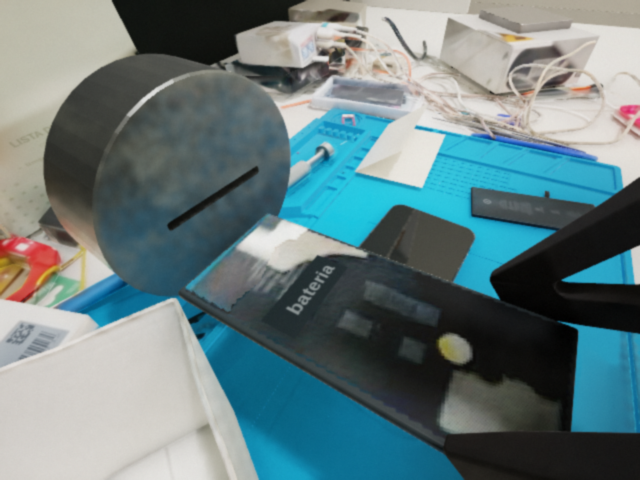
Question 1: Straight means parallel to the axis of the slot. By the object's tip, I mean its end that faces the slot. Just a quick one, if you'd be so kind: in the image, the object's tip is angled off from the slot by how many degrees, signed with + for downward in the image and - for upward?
+5°
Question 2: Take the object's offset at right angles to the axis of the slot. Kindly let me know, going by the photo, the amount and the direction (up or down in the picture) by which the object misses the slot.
Down, 16.5 mm
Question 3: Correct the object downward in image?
No
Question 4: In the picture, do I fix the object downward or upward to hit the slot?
Fix it upward in the picture.
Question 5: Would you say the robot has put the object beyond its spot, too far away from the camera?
No
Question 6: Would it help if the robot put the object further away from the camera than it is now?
Yes
